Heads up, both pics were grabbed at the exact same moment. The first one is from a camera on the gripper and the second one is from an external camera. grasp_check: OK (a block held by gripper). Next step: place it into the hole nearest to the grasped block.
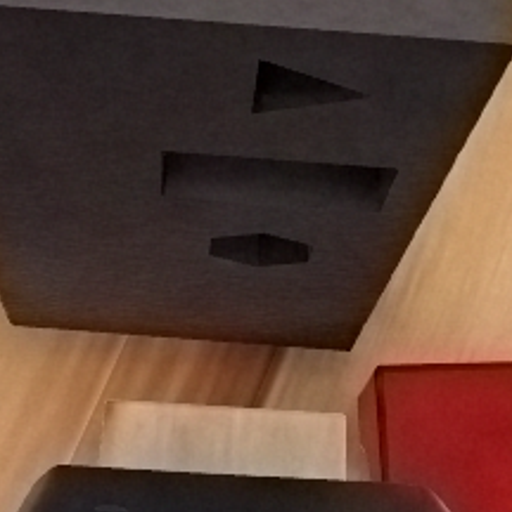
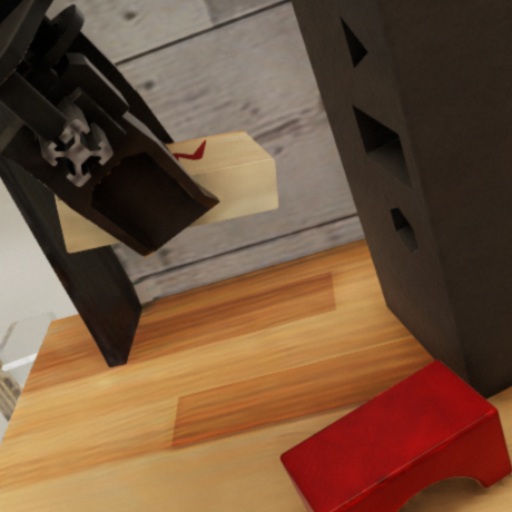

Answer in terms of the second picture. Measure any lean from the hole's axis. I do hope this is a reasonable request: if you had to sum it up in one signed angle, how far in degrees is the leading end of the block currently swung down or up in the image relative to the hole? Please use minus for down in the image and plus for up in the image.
-14.6°
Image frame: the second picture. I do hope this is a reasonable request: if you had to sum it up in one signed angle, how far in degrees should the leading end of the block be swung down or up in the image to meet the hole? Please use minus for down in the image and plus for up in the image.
+14.6°
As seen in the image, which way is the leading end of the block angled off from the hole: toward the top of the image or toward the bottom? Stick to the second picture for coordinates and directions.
bottom
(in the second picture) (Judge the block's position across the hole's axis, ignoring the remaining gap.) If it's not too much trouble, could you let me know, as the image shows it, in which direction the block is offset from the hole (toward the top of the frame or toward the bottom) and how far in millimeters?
Toward the top of the frame, 9.7 mm
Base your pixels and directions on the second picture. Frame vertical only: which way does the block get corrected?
Toward the bottom
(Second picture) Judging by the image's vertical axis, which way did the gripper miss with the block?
Up
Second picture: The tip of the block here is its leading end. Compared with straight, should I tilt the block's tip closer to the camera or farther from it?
Closer to the camera.
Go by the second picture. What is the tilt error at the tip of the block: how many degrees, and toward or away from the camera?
7.9° away from the camera
